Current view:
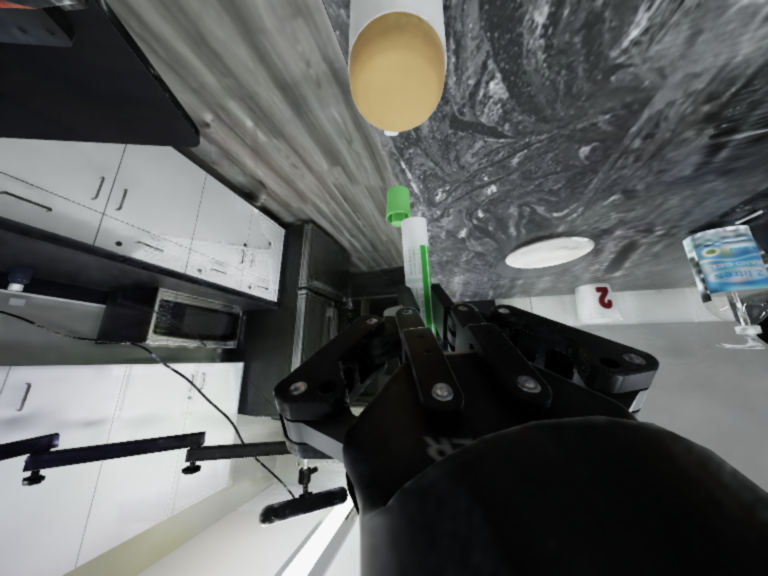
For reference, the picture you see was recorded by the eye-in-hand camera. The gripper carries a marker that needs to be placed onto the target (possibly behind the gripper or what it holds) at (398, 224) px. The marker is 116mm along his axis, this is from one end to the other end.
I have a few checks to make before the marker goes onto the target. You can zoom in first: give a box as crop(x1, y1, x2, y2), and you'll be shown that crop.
crop(370, 160, 470, 260)
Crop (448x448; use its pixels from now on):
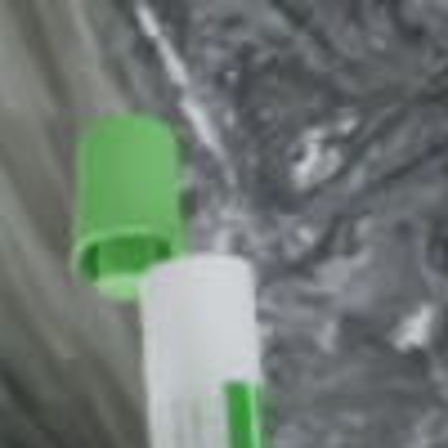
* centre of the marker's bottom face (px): x=194, y=270
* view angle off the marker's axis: 72°
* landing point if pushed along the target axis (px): x=193, y=241

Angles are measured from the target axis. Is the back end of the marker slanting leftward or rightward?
It slants rightward.
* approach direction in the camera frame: [0.00, -0.96, 0.27]
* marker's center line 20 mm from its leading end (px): x=205, y=401
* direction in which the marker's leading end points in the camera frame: [-0.07, -1.00, 0.06]

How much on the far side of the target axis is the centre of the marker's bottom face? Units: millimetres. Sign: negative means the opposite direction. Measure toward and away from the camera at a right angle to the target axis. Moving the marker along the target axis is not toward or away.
-12.7

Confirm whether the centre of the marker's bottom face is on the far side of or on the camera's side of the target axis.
camera's side
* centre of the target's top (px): x=128, y=287

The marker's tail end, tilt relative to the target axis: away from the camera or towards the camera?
away

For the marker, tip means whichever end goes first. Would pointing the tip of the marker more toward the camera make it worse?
Yes
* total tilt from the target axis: 13°
